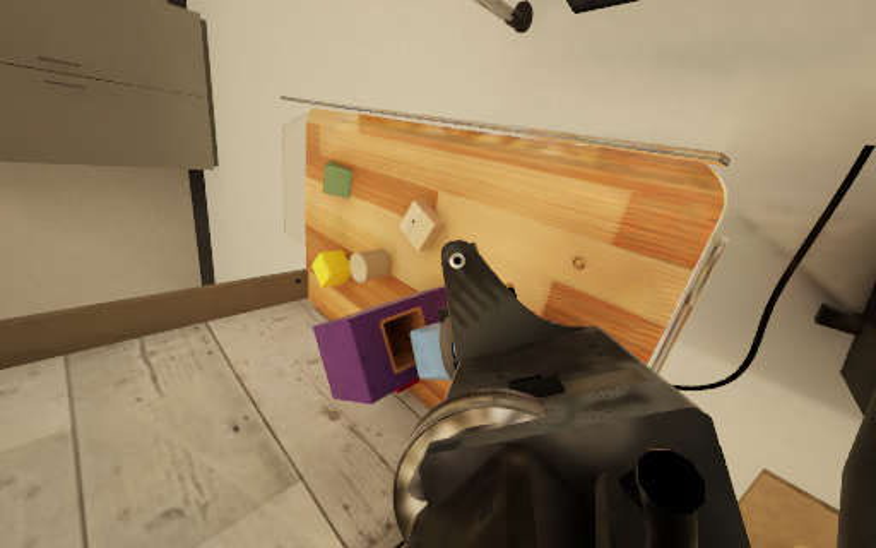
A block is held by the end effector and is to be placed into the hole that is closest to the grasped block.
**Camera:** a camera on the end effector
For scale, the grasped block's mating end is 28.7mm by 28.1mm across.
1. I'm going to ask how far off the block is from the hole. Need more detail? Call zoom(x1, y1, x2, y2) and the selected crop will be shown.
zoom(280, 250, 460, 430)
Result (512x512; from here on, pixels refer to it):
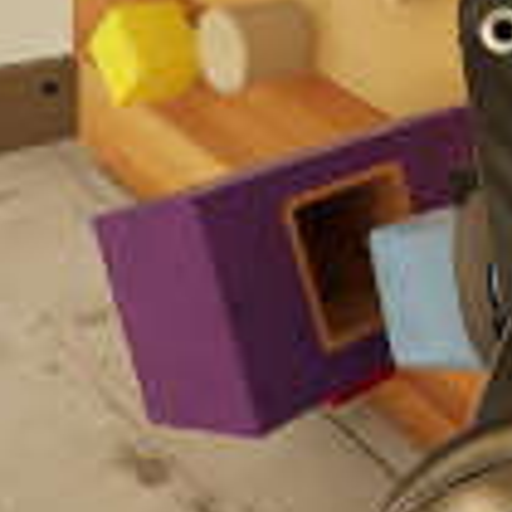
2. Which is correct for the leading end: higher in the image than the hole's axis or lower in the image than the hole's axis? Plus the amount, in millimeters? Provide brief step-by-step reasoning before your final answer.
Leading end at (423, 282), hole at (363, 251)
Gap along the axis ≈ 17.7 mm
Pushed straight in, it lands at (371, 285)
Its miss has a component of 34.4 px toward the bottom of the picture
Scale that way ≈ 4.57 px/mm
Offset = 34.4 / 4.57 = 7.5 mm
Answer: 7.5 mm lower
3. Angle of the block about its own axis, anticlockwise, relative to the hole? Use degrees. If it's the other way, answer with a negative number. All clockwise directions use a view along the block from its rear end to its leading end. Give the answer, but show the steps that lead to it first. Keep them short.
Across its leading end, its midline runs from (410, 217) to (437, 349)
Matched to the hole, that would run from (405, 218) to (441, 346)
So it's rolled about 6° clockwise
Answer: -6
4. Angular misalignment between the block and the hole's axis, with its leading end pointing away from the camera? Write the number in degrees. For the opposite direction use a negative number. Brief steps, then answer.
Leading end at (423, 282)
10 mm back along its center line: (458, 280)
If it were straight, that would be at (456, 280)
The difference has a component of 2.1 px further from the camera
At about 3.58 px/mm, that's 2.1 / 3.58 = 0.6 mm
Its rear end leans asin(0.6 / 10) = 3° that way, so its leading end points nearer to the camera
Answer: -3
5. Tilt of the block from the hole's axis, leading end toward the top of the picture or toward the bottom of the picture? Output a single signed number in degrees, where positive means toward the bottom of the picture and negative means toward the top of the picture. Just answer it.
0
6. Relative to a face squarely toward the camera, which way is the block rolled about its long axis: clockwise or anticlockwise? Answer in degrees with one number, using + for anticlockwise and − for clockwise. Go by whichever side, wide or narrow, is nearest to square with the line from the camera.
12
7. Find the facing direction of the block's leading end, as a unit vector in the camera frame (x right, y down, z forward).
[-0.72, 0.20, 0.66]
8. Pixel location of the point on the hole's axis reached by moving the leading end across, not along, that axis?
(415, 246)
